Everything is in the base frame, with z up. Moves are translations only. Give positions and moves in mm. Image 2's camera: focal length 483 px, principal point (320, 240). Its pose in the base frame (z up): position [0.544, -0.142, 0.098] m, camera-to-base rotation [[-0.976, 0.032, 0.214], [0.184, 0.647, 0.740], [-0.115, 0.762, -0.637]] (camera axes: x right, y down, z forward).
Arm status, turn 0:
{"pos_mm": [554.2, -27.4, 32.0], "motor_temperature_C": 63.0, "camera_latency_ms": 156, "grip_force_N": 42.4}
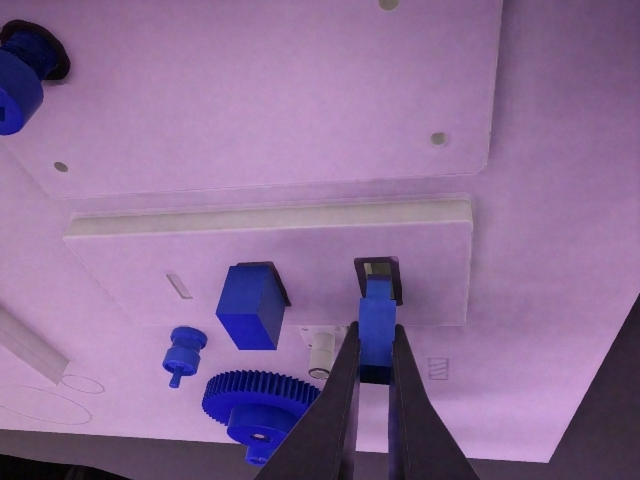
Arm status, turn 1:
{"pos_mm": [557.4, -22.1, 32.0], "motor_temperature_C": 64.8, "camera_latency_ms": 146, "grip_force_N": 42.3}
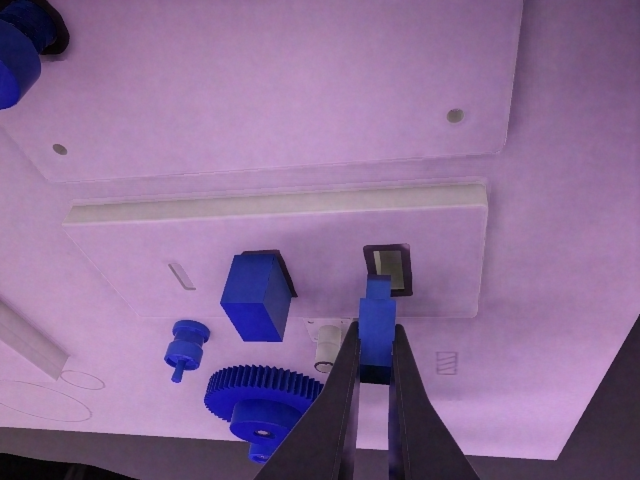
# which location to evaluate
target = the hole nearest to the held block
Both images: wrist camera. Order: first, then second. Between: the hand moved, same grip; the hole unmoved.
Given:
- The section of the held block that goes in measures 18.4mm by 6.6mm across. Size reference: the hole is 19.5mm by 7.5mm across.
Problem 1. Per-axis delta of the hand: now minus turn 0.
[3.2, 5.3, 0.0]
